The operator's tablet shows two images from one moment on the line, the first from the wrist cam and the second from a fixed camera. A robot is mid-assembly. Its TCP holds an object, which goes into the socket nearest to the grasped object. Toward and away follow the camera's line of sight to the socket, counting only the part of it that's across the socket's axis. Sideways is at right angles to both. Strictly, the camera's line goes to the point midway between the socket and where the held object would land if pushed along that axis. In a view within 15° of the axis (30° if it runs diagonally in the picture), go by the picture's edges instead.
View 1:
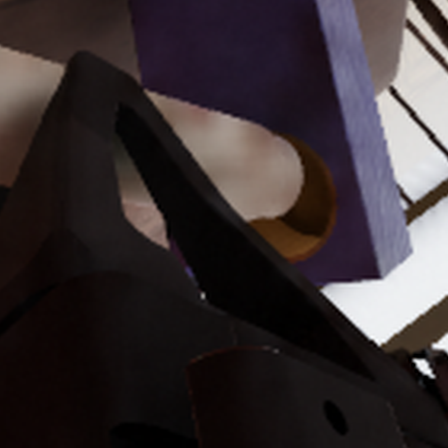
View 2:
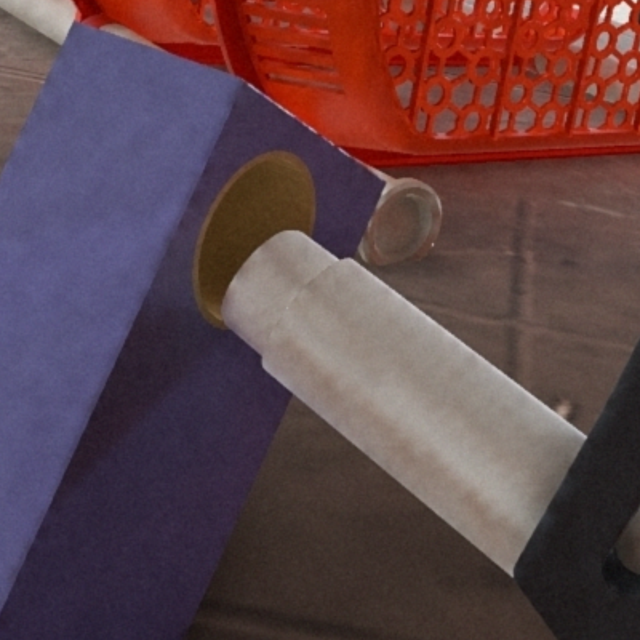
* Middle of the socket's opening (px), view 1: [274, 196]
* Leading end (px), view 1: [270, 176]
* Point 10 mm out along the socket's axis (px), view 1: [260, 201]
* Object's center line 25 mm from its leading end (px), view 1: [207, 162]
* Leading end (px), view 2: [260, 275]
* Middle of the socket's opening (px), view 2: [257, 241]
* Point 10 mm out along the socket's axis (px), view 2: [305, 261]
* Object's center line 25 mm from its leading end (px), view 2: [379, 370]
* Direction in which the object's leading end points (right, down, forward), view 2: [-0.77, -0.58, 0.28]
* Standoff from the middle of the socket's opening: 4.3 mm
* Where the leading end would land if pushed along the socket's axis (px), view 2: [240, 266]
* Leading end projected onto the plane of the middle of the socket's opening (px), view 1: [276, 174]
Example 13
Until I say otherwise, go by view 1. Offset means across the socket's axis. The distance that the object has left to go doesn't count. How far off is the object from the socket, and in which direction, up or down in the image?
4.6 mm up
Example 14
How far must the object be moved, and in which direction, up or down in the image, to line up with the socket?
4.6 mm down
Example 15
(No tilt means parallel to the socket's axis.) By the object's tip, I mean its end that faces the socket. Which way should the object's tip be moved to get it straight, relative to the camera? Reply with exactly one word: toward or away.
away
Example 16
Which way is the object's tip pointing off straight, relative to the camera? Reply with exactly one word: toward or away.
toward
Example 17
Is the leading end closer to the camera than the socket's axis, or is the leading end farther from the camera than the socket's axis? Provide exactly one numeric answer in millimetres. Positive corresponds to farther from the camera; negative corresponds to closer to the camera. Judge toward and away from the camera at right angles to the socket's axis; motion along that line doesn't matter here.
-2.4
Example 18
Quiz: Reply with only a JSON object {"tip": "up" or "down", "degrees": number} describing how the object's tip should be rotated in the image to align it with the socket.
{"tip": "up", "degrees": 15.8}
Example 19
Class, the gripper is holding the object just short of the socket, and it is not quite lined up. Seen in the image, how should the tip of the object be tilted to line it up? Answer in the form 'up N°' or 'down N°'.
up 15.8°
